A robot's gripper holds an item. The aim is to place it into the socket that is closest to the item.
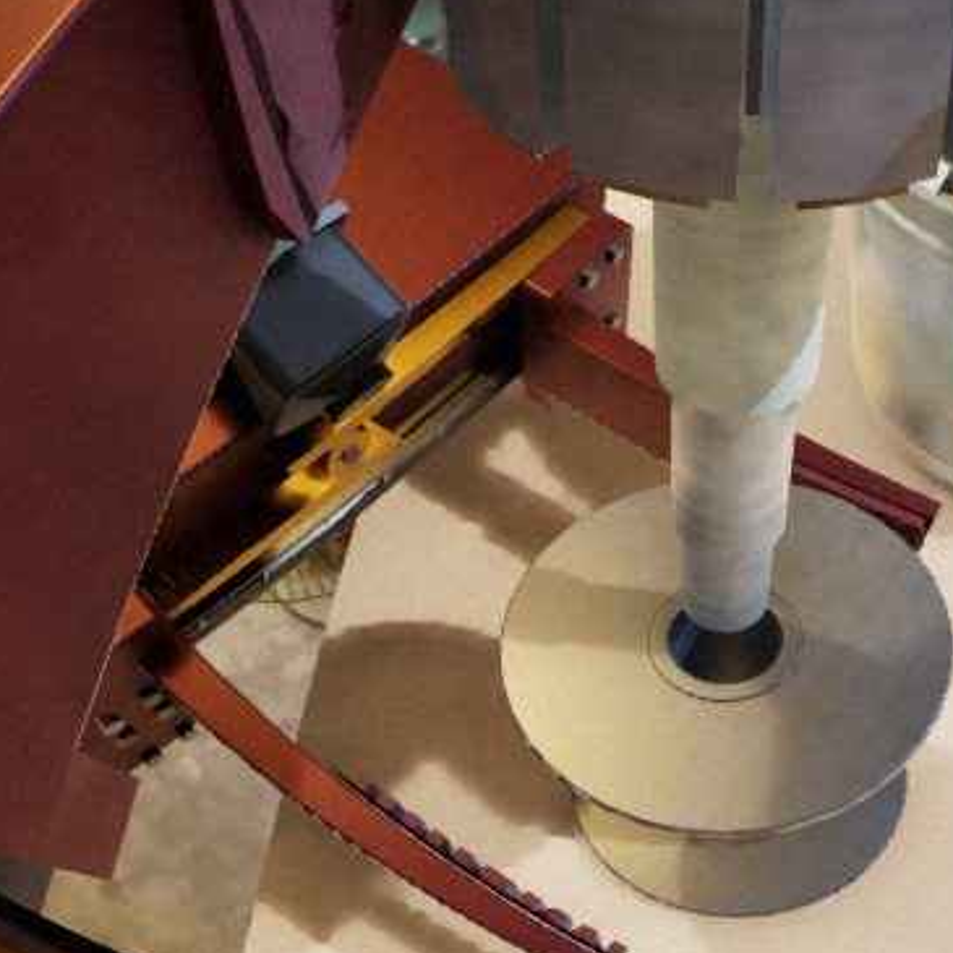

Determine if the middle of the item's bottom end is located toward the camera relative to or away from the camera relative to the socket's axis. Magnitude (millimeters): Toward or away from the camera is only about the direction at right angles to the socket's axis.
Away, 2.0 mm

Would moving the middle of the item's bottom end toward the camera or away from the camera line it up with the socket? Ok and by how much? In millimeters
Toward, 2.0 mm

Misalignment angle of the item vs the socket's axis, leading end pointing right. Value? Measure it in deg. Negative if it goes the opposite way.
-4

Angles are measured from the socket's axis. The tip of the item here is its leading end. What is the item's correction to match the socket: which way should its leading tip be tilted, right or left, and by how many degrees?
Right, 4 degrees

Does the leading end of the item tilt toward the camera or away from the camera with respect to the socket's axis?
Toward

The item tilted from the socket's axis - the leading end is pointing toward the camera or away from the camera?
Toward

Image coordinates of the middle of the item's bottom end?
(724, 603)

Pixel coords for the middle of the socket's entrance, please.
(725, 637)

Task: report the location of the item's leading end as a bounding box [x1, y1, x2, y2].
[682, 572, 766, 635]

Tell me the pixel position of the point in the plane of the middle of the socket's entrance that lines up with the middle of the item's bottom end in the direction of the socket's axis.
(726, 624)
